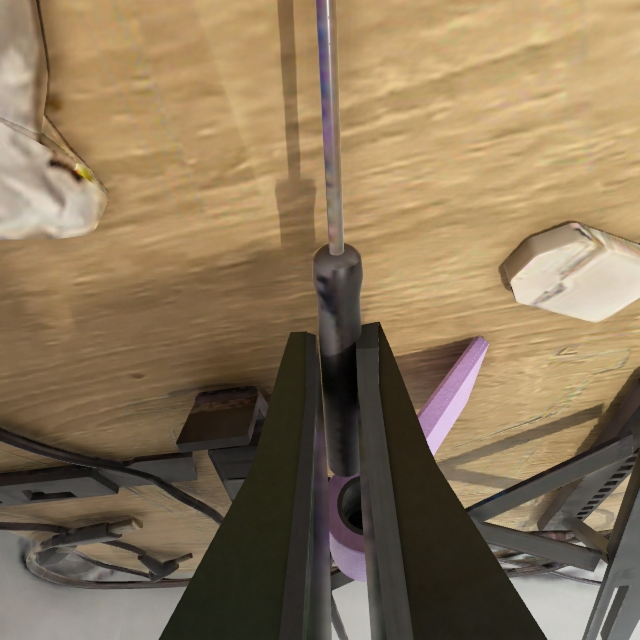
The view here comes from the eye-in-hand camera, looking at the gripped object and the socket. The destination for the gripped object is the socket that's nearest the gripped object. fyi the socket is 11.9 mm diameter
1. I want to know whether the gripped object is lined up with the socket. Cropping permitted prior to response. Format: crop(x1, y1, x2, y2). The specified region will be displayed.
crop(240, 370, 470, 600)
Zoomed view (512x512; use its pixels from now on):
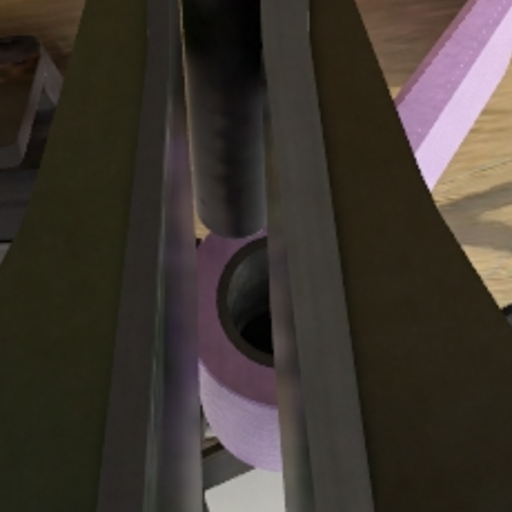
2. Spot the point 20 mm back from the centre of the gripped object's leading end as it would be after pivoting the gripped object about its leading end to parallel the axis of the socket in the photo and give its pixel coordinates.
(229, 126)
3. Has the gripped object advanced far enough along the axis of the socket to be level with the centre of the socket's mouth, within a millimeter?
No
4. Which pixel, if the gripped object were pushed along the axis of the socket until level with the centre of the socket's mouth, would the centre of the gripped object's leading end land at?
(238, 254)
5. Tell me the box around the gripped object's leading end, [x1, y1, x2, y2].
[195, 174, 275, 244]
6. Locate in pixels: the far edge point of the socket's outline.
(280, 245)
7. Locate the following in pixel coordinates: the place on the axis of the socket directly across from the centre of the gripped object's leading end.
(283, 256)
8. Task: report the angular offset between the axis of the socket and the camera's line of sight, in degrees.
16
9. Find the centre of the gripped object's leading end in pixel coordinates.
(235, 208)
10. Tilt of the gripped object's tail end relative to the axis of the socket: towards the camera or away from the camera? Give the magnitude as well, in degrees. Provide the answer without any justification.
12° away
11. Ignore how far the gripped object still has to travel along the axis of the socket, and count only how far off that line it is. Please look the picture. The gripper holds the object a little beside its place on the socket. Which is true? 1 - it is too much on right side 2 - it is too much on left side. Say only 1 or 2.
2
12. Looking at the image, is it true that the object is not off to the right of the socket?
Yes
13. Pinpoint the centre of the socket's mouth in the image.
(281, 299)
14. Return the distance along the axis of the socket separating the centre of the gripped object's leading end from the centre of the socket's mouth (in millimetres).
14.6
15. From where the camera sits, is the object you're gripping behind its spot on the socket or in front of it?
Behind
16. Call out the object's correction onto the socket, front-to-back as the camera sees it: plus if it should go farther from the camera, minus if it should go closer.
-5.0 mm
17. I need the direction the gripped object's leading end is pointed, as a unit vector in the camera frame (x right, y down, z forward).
[0.06, 0.75, 0.66]
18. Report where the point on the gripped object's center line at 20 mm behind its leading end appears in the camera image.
(230, 85)
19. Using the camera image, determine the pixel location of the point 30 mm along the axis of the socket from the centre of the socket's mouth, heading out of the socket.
(284, 200)
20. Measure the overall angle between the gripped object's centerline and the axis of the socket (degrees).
12
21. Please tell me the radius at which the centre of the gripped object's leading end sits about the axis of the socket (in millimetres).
6.9
